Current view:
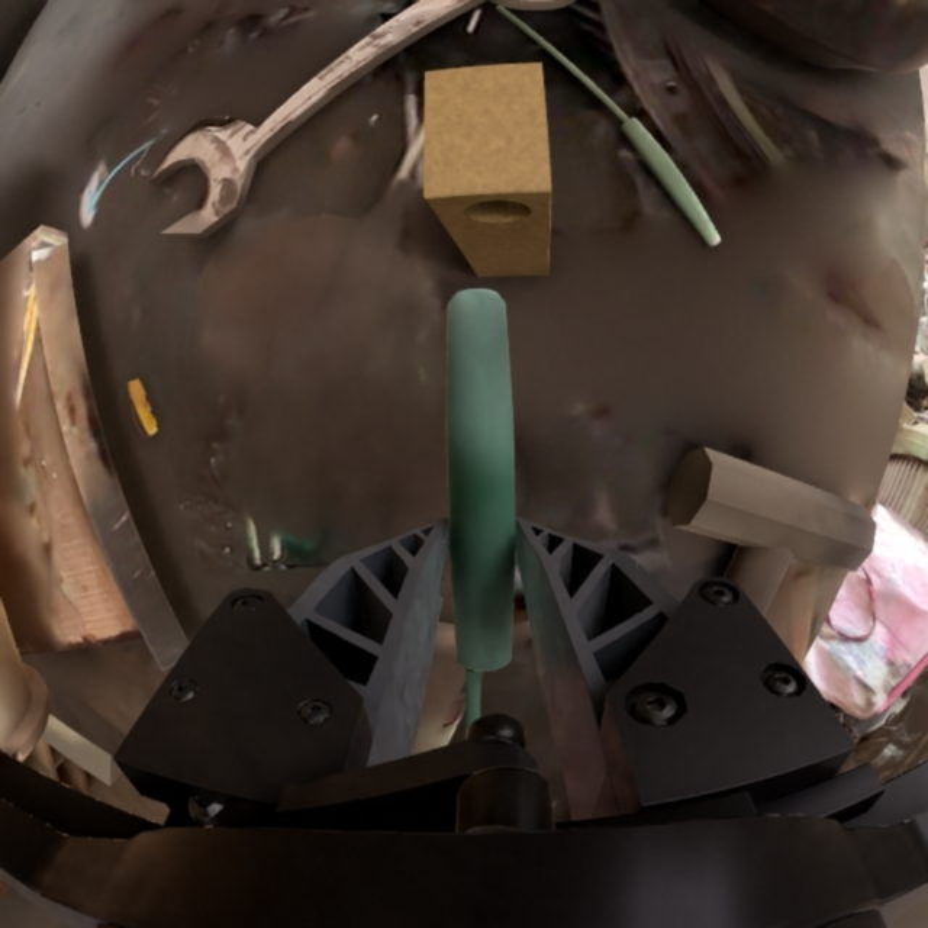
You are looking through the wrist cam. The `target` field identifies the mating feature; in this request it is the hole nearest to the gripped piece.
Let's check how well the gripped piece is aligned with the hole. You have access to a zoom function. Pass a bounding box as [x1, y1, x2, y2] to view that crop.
[310, 110, 730, 530]
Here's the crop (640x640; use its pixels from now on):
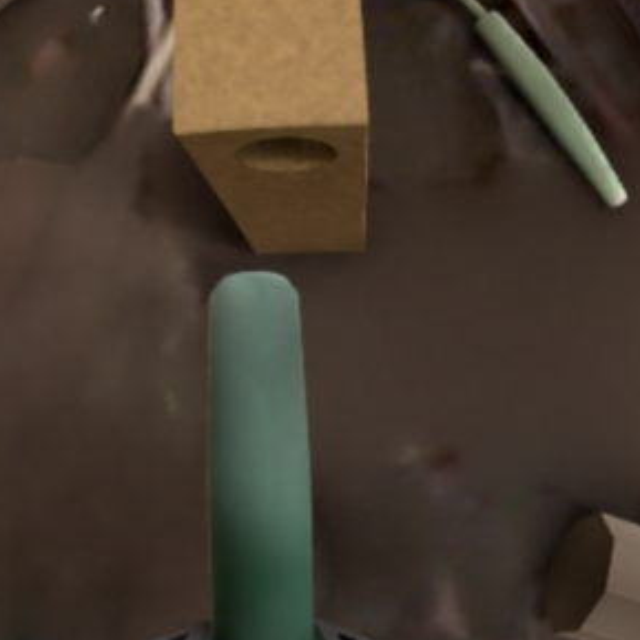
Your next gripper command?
Swing the gripped piece's rear end 7.1° away from the viewer, pivoting on its leading end. Move the gripped piece 0.0056 m to the right. Then push it straight in.
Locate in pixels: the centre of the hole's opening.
(286, 155)
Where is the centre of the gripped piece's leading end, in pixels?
(253, 275)
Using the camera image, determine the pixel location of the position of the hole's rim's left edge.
(233, 156)
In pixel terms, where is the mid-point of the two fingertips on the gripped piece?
(261, 632)
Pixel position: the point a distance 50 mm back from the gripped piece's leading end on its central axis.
(259, 590)
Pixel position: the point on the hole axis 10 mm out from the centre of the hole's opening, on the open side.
(287, 212)
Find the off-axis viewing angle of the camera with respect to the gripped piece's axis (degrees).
72.4°
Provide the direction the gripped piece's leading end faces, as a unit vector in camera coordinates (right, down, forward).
[-0.02, -1.00, -0.05]
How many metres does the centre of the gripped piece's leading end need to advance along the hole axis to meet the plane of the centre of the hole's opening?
0.0206 m
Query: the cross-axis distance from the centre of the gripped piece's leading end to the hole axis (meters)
0.0056 m
